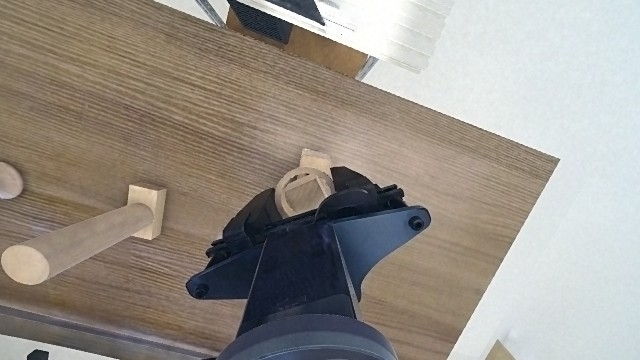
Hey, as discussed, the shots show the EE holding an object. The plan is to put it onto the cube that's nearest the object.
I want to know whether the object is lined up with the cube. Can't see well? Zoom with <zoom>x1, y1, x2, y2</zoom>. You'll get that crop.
<zoom>260, 110, 380, 230</zoom>
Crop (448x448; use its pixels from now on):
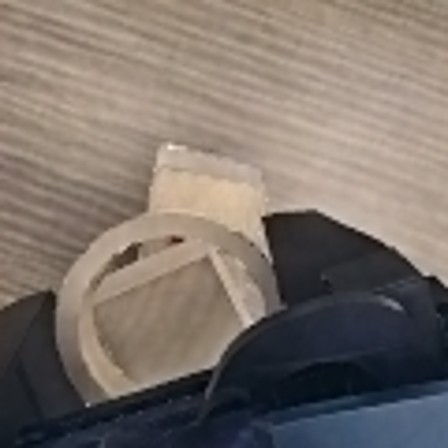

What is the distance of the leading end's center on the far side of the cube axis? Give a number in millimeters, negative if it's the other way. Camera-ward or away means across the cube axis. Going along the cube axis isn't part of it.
-8.8

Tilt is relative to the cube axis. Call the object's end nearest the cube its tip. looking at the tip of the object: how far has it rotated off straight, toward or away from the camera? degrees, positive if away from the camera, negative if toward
+5°
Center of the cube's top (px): (177, 338)
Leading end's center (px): (177, 313)
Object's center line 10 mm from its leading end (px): (174, 323)
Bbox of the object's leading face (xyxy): [71, 209, 283, 414]
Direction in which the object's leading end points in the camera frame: [-0.01, -0.10, 0.99]
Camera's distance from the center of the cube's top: 16.1 cm

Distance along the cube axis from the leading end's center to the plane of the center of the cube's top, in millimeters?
Unclear from this far: roughly 8 to 25 mm. A closer look would settle it.
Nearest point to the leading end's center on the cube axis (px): (175, 356)
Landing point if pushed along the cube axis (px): (178, 298)
